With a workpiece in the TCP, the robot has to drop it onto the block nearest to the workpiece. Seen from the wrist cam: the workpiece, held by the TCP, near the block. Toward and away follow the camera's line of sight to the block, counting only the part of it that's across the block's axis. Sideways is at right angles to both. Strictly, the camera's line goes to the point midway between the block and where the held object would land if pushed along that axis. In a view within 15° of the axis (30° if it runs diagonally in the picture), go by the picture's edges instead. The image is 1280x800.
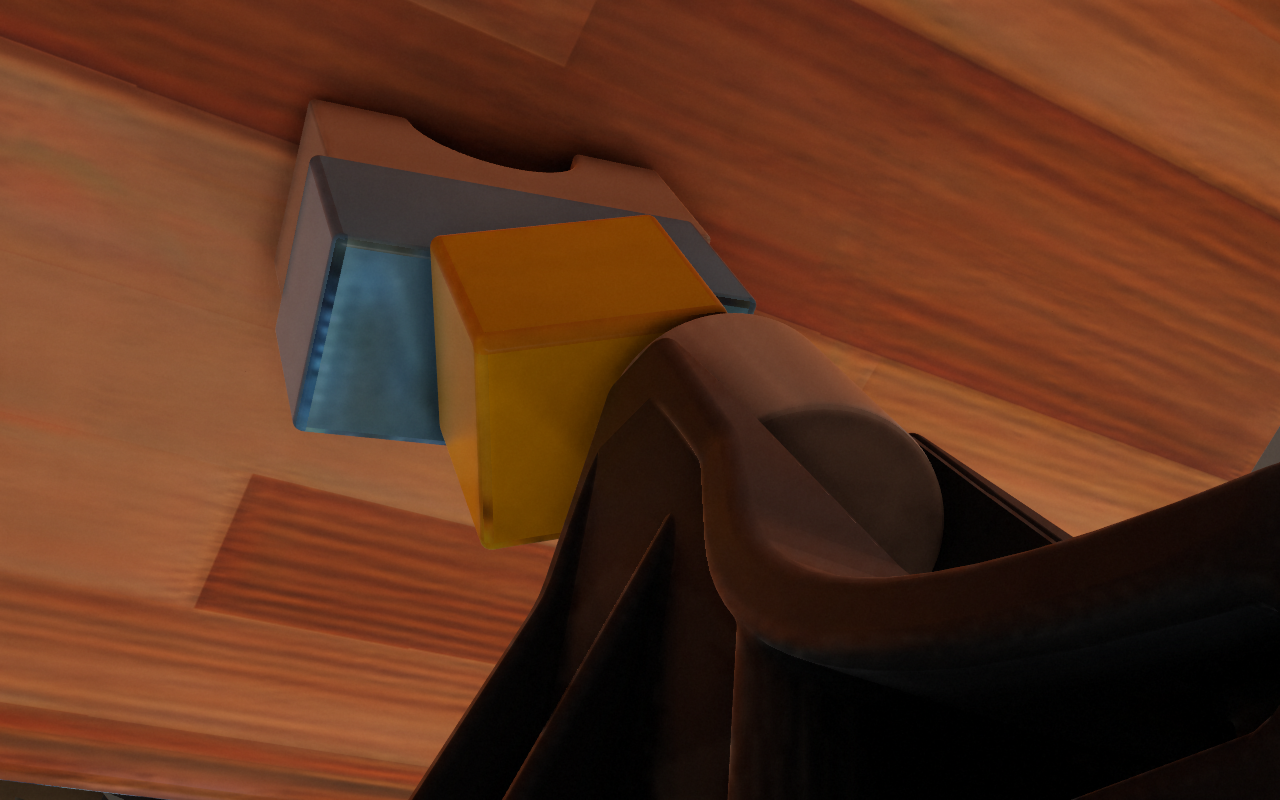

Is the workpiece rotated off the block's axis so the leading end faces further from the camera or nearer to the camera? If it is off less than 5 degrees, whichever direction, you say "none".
Further
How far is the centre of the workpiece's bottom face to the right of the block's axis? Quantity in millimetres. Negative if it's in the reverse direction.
12.0
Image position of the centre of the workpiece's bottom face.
(721, 430)
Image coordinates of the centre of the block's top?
(605, 436)
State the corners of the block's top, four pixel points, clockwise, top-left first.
(474, 342), (732, 310), (718, 518), (482, 557)
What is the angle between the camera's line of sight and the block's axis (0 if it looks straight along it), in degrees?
36.4
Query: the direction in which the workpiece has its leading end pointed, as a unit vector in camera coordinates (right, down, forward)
[-0.22, -0.35, 0.91]
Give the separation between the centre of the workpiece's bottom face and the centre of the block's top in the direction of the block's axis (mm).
4.3
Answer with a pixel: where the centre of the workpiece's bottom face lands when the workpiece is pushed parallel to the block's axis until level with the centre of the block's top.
(709, 411)
